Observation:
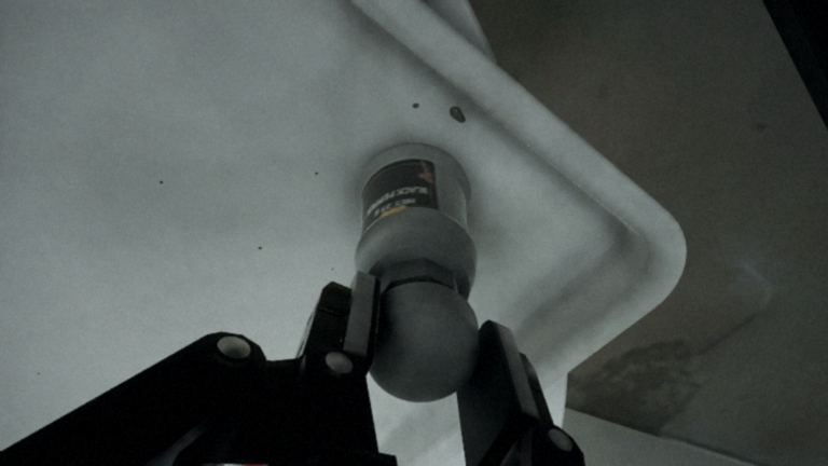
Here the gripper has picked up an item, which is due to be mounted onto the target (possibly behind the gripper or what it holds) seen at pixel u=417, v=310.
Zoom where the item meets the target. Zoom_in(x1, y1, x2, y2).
zoom_in(310, 240, 470, 400)
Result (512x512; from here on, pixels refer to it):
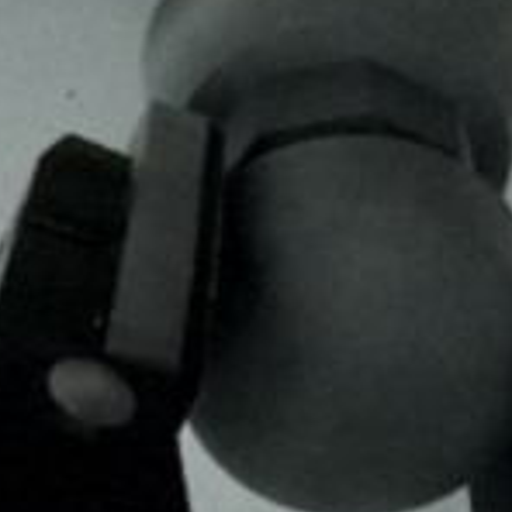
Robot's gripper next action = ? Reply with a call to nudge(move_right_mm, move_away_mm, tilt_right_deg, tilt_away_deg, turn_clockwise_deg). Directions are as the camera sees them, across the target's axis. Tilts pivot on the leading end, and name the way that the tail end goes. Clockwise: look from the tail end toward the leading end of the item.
nudge(-0.3, -0.3, -1, 12, 0)
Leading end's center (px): (351, 303)
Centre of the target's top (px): (344, 226)
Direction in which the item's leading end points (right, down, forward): [-0.04, -0.35, 0.94]
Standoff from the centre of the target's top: 9.5 mm
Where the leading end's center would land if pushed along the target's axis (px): (348, 228)
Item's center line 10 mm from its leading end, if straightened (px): (356, 391)
